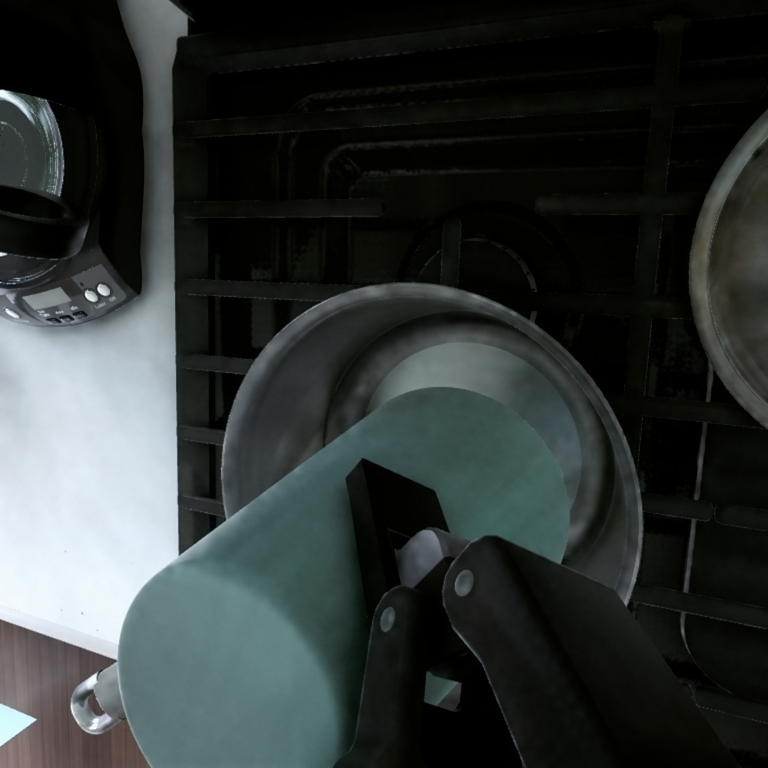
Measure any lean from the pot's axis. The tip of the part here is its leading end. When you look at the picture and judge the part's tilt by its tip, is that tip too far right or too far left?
The tip is too far right.
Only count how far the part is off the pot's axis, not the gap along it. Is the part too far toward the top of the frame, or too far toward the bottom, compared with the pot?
Too far toward the top
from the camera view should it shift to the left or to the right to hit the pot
to the left
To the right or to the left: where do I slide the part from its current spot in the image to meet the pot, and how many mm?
To the left, 29.5 mm
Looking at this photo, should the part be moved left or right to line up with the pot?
It should be moved left.
